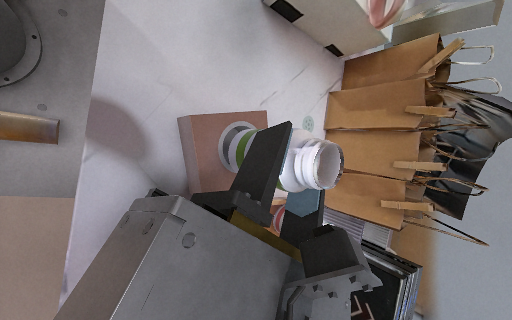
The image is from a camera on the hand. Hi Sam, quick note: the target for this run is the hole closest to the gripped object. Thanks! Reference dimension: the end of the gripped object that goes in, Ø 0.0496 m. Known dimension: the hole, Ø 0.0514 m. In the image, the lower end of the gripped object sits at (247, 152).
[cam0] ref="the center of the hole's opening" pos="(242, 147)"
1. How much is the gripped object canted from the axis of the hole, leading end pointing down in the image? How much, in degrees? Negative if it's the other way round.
0

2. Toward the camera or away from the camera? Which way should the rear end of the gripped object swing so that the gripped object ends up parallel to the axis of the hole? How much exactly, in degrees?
Away, 1°

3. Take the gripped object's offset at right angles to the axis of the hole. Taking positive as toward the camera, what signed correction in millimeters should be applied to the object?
-8.6 mm

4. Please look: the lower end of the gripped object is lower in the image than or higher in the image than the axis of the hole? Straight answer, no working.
Lower
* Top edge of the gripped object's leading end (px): (250, 130)
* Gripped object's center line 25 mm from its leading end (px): (262, 155)
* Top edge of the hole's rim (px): (245, 126)
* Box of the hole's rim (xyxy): [222, 125, 259, 169]
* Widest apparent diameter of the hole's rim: 44 px
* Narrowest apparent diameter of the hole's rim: 37 px
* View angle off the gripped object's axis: 34°
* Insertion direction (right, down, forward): [-0.60, -0.12, 0.79]
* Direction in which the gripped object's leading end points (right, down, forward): [-0.59, -0.12, 0.80]
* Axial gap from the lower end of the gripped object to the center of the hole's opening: 25.5 mm
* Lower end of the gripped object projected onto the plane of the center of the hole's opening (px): (235, 151)
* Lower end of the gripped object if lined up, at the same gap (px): (255, 149)
